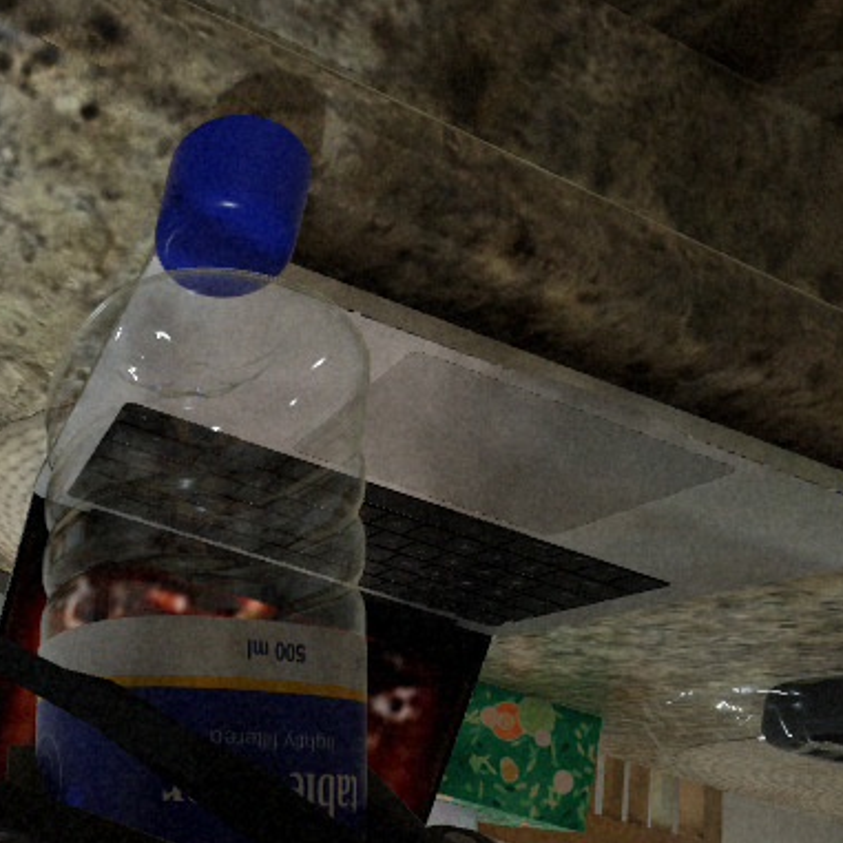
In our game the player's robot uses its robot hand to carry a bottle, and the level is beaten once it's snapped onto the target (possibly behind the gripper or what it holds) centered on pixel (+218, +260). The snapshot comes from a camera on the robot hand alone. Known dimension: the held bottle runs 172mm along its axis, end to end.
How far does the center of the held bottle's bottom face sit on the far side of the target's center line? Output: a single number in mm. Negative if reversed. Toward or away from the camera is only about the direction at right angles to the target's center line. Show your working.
Leading end at (197, 344), target at (218, 260)
Gap along the axis ≈ 22.2 mm
Pushed straight on, it lands at (220, 250)
Its miss has a component of 10.2 px closer to the camera
Scale that way ≈ 3.42 px/mm
Offset = 10.2 / 3.42 = 3.0 mm
So: -3.0

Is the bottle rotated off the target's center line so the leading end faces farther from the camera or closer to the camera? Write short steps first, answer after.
If it were straight, the bottle would be seen about 56° from end-on
It's seen about 59° from end-on
Its rear end leans 59 - 56 = 3° farther from the camera, so its leading end points closer to the camera
So: Closer

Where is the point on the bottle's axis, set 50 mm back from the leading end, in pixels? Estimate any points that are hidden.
(192, 573)

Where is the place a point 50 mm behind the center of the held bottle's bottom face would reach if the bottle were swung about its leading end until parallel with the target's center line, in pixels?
(144, 565)
